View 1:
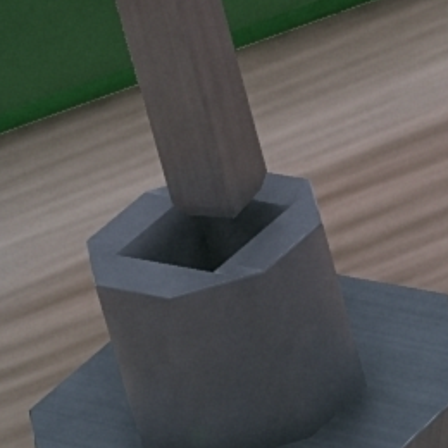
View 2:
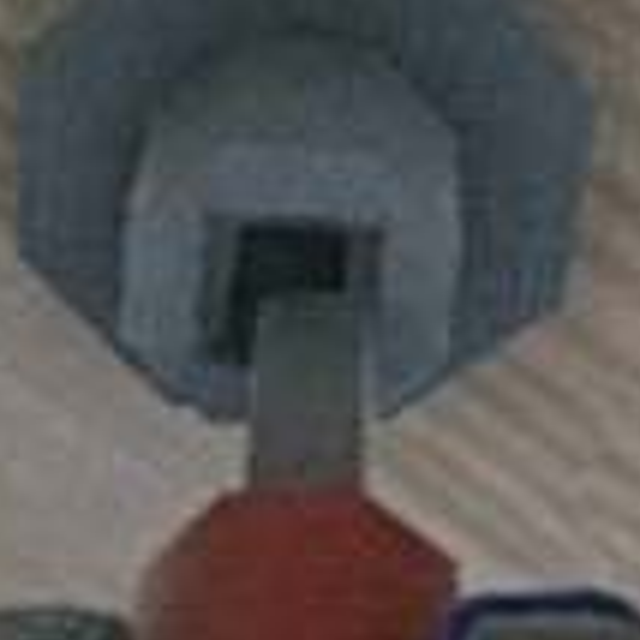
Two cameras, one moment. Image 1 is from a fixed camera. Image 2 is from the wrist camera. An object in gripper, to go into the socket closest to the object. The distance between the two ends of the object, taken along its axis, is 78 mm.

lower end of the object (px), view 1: [224, 203]
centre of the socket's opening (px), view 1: [202, 230]
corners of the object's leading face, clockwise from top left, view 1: [211, 183], [270, 187], [237, 223], [177, 219]
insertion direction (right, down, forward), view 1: [0.24, 0.87, 0.44]
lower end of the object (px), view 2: [319, 328]
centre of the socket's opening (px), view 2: [287, 294]
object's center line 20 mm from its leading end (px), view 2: [309, 480]
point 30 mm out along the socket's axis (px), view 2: [264, 528]
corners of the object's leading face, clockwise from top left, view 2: [266, 288], [365, 283], [371, 368], [274, 372]
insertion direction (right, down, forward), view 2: [-0.03, -0.68, 0.73]
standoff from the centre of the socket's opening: 2.0 mm
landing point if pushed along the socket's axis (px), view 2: [320, 315]
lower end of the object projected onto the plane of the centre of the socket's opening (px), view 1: [228, 219]

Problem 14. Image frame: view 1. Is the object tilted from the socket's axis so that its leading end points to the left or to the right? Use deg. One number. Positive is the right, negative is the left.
0

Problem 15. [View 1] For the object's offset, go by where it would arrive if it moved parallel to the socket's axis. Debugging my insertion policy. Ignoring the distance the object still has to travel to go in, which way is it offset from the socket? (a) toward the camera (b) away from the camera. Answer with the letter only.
b

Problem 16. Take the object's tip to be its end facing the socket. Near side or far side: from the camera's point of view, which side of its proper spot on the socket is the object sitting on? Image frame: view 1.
Far side

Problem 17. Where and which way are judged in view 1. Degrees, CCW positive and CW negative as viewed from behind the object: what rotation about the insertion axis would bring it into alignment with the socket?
-9°

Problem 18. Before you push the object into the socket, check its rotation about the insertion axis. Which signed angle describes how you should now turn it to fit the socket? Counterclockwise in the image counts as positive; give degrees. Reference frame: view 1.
-9°

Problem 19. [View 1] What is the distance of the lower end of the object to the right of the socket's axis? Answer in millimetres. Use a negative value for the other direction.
2.8

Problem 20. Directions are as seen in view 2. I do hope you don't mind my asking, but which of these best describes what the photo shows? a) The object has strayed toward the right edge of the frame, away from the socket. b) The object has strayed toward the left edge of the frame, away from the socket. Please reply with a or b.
a

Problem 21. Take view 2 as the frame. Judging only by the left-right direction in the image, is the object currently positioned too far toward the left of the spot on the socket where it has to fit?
No
